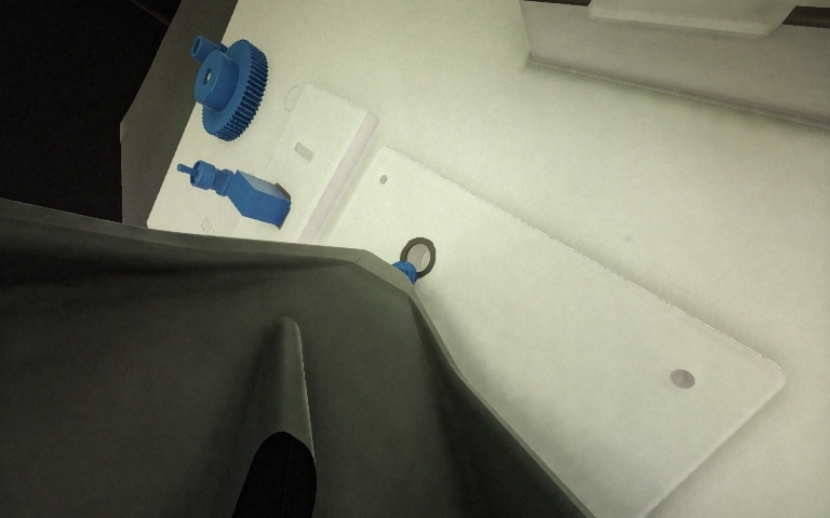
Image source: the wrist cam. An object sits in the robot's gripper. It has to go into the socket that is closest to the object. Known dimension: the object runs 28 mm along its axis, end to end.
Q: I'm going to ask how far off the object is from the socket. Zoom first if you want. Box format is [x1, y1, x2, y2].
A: [350, 220, 470, 340]
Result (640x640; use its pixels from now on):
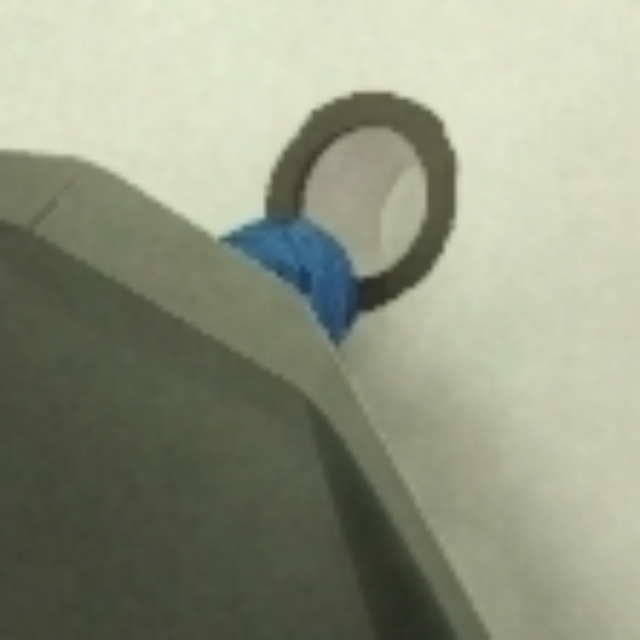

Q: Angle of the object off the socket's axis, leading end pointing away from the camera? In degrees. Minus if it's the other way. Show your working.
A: Leading end at x=285, y=290
10 mm back along its center line: x=218, y=334
If it were straight, that would be at x=169, y=269
The difference has a component of 51.3 px towards the camera
At about 16.36 px/mm, that's 51.3 / 16.36 = 3.1 mm
Its tail end leans asin(3.1 / 10) = 18° that way, so its leading end points away from the camera
Answer: 18

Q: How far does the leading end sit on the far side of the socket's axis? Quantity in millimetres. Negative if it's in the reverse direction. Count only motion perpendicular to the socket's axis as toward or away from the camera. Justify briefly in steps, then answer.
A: Leading end at x=285, y=290, socket at x=358, y=200
Gap along the axis ≈ 4.5 mm
Pushed straight in, it lands at x=330, y=298
Its miss has a component of 5.2 px away from the camera
Scale that way ≈ 14.81 px/mm
Offset = 5.2 / 14.81 = 0.4 mm
Answer: 0.4

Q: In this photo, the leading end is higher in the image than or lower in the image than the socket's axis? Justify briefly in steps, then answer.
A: Leading end at x=285, y=290, socket at x=358, y=200
Gap along the axis ≈ 4.5 mm
Pushed straight in, it lands at x=330, y=298
Its miss has a component of 101.3 px down in the image
Scale that way ≈ 17.67 px/mm
Offset = 101.3 / 17.67 = 5.7 mm
Answer: lower

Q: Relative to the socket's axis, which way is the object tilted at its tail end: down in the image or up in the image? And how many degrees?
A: down, 14°

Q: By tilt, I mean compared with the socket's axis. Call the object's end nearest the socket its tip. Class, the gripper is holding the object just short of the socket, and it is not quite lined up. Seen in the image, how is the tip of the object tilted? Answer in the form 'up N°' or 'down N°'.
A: up 14°
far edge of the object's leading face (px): x=213, y=279
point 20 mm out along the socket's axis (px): x=129, y=134
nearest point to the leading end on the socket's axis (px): x=315, y=188
